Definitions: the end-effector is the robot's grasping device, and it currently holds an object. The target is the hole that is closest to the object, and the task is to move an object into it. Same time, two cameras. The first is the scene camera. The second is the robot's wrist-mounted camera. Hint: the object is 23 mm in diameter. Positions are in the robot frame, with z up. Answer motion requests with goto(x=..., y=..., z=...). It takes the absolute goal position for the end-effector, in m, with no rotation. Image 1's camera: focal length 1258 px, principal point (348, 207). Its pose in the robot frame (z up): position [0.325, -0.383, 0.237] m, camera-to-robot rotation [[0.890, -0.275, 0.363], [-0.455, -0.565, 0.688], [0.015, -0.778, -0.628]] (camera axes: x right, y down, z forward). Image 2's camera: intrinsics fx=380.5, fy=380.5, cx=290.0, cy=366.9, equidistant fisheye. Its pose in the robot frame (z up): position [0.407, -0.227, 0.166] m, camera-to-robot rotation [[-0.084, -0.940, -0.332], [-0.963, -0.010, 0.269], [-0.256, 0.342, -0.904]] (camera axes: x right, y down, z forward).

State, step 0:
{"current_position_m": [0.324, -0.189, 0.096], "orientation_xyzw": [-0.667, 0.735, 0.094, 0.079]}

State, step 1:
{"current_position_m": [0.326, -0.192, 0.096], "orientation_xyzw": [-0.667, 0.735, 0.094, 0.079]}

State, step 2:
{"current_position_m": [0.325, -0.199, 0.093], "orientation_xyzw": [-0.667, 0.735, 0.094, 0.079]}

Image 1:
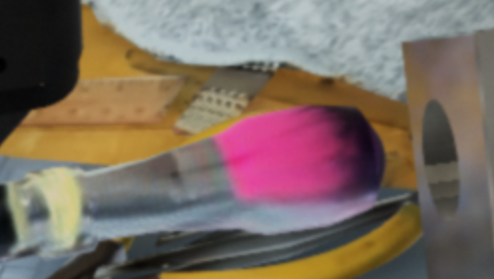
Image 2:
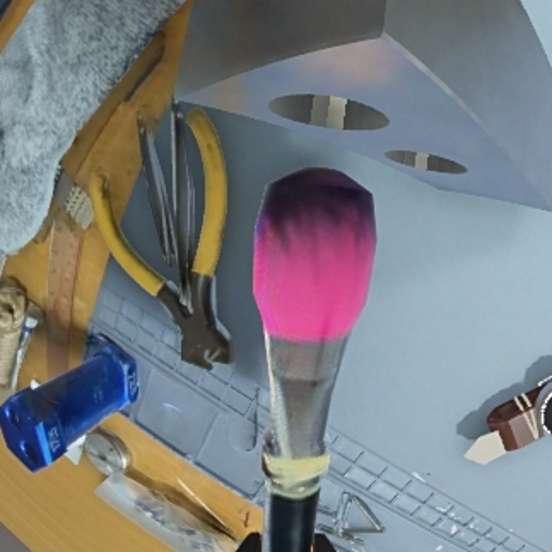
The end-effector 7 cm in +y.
goto(x=0.325, y=-0.129, z=0.093)
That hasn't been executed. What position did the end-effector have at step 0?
[0.324, -0.189, 0.096]
